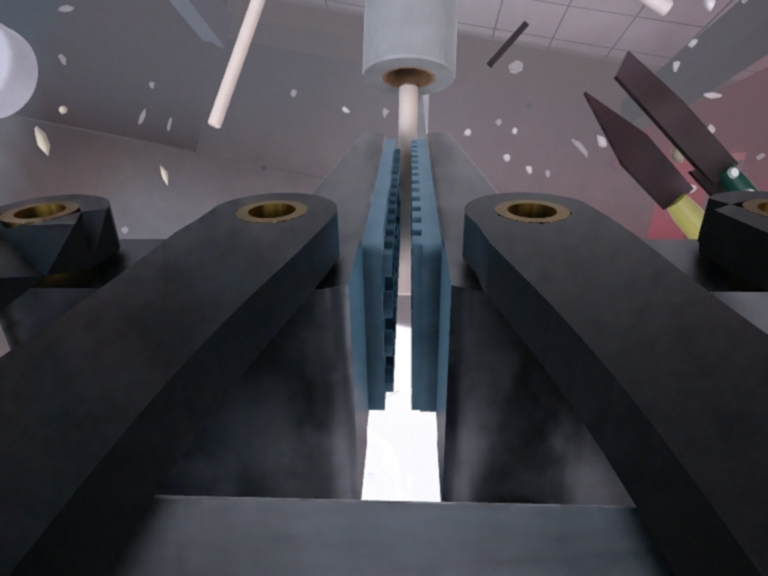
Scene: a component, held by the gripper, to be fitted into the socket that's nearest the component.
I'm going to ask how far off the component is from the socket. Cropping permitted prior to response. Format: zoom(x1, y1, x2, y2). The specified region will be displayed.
zoom(300, 0, 510, 210)
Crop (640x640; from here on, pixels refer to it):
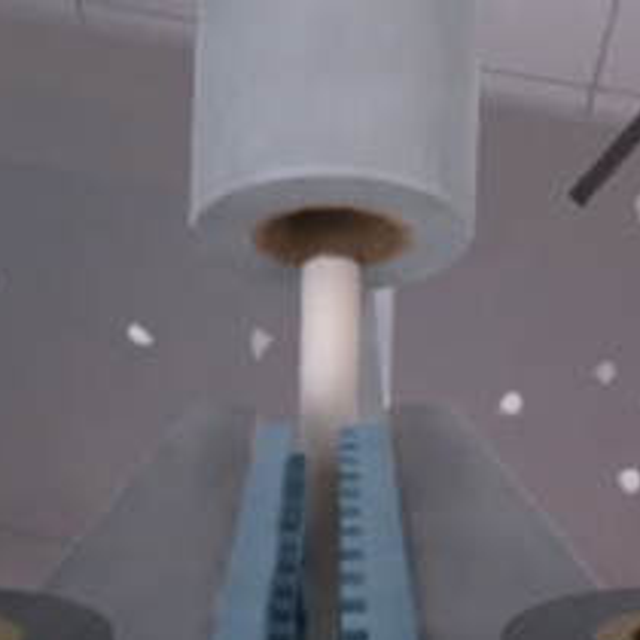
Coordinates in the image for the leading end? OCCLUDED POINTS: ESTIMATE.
[331, 261]
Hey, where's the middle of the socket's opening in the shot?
[331, 238]
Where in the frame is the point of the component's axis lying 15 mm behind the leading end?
[327, 469]
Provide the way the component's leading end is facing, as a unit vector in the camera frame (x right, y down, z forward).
[0.02, -1.00, -0.01]
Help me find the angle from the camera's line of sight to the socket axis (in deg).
67°
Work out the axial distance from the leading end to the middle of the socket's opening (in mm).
0.2 mm
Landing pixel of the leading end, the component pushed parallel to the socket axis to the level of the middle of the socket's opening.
[331, 259]
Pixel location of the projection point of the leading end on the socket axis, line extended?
[331, 241]
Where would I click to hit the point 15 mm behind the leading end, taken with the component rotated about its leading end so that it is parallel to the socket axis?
[324, 468]
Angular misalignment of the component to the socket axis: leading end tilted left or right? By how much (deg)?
Left, 1°
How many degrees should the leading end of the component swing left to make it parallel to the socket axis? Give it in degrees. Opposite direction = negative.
-1
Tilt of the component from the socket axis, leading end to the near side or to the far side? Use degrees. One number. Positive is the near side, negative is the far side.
2
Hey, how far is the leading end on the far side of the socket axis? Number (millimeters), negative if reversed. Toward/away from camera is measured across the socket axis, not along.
3.5
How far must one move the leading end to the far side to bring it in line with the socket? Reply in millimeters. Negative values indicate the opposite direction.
-3.5
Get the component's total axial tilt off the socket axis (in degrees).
2°
